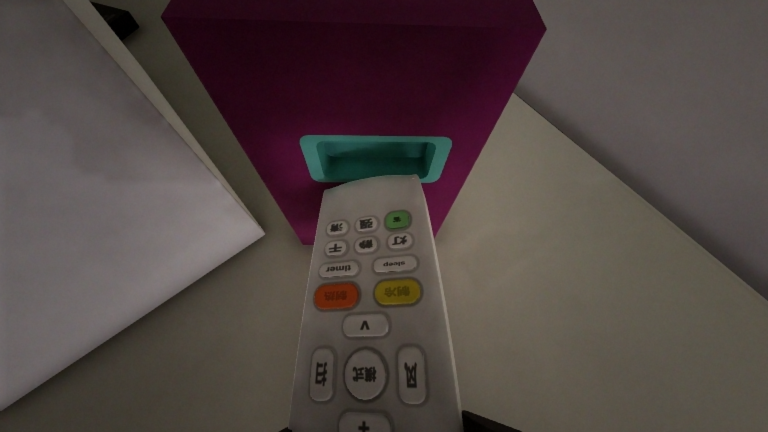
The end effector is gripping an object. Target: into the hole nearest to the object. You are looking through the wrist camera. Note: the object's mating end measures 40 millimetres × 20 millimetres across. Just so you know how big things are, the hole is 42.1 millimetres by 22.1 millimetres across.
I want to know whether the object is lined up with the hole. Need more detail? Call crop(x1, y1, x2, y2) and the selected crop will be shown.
crop(130, 22, 540, 432)
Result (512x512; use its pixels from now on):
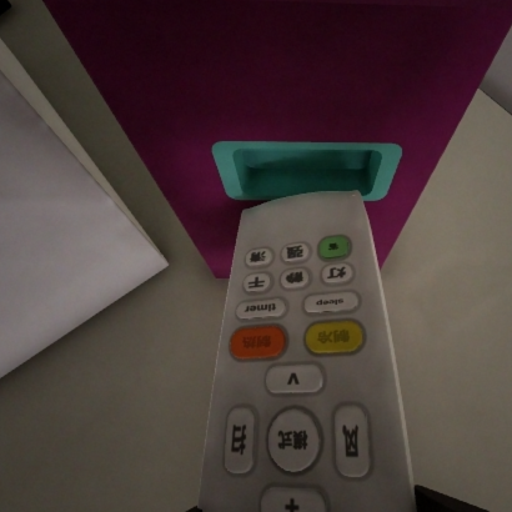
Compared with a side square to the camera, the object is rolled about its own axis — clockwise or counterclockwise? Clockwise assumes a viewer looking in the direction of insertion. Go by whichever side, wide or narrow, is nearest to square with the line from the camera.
Counterclockwise
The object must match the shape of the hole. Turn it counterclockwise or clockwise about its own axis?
Clockwise
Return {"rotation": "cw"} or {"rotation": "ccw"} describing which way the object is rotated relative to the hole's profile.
{"rotation": "ccw"}
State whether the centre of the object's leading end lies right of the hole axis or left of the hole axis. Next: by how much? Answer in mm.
Left, 0.4 mm
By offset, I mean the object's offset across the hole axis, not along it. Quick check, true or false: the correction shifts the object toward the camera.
True
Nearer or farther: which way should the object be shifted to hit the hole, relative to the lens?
Nearer
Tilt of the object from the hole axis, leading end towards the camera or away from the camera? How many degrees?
Towards, 2°
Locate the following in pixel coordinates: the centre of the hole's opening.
(307,174)
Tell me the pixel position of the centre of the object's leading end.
(306,207)
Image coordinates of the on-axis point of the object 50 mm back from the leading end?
(307,368)
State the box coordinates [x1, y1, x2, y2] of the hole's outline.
[230, 148, 384, 196]
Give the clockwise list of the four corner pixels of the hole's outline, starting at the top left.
(230,148), (384,150), (370,196), (242,195)
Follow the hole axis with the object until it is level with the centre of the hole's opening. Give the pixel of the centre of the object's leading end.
(306,197)
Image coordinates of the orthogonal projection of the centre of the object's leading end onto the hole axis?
(307,184)
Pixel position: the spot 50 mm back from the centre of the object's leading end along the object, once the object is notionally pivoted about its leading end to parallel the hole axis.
(307,368)
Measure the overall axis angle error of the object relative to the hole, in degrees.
2°
